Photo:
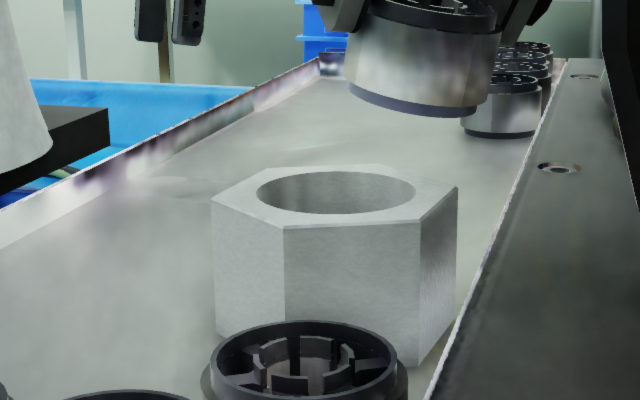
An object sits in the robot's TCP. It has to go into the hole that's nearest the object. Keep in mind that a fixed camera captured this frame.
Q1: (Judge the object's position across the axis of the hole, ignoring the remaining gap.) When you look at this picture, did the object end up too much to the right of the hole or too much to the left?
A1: right

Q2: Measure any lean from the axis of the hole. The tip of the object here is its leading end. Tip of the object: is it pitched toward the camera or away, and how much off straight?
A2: Away, 4°

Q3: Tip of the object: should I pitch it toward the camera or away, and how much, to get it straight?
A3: Toward, 4°

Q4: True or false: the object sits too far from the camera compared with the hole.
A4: True

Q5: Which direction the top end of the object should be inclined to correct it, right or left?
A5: It should be inclined to the left.

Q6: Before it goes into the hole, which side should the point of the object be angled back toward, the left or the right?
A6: It should be angled back toward the right.

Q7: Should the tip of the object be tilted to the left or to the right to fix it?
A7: The tip should be tilted to the right.
